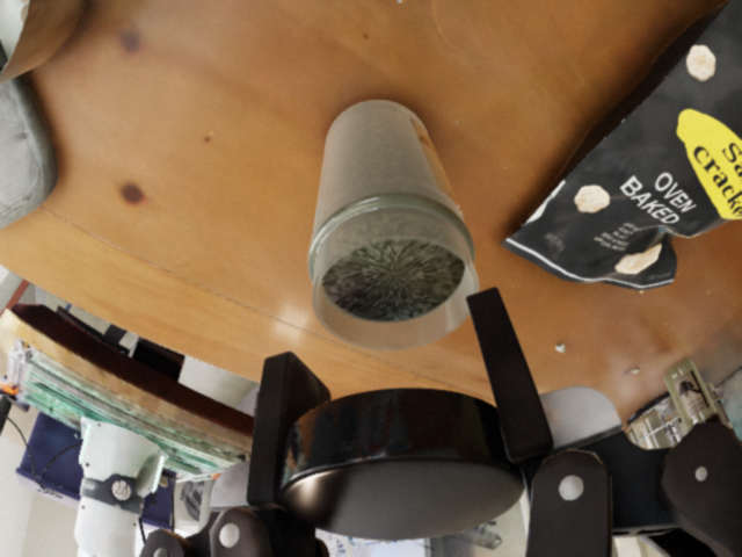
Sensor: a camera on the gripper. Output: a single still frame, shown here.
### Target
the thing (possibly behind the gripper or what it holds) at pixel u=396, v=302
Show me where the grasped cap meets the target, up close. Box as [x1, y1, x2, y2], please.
[170, 147, 580, 557]
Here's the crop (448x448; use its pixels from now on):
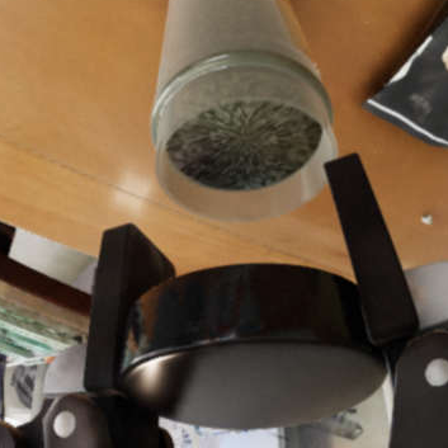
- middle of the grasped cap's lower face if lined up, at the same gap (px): [264, 322]
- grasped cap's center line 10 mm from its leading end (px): [253, 386]
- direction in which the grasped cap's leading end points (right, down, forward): [0.02, -0.58, 0.82]
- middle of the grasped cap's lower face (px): [251, 335]
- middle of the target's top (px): [247, 169]
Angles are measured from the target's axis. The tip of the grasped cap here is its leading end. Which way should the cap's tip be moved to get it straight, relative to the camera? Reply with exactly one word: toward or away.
toward
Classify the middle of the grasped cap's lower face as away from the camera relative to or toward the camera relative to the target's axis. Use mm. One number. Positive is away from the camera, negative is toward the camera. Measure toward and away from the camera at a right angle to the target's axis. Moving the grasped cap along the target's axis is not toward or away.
6.5
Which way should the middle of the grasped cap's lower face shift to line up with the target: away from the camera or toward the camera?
toward
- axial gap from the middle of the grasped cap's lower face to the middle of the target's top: 34.6 mm
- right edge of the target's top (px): [338, 159]
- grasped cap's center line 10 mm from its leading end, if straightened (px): [256, 388]
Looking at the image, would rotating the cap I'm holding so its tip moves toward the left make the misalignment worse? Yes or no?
No
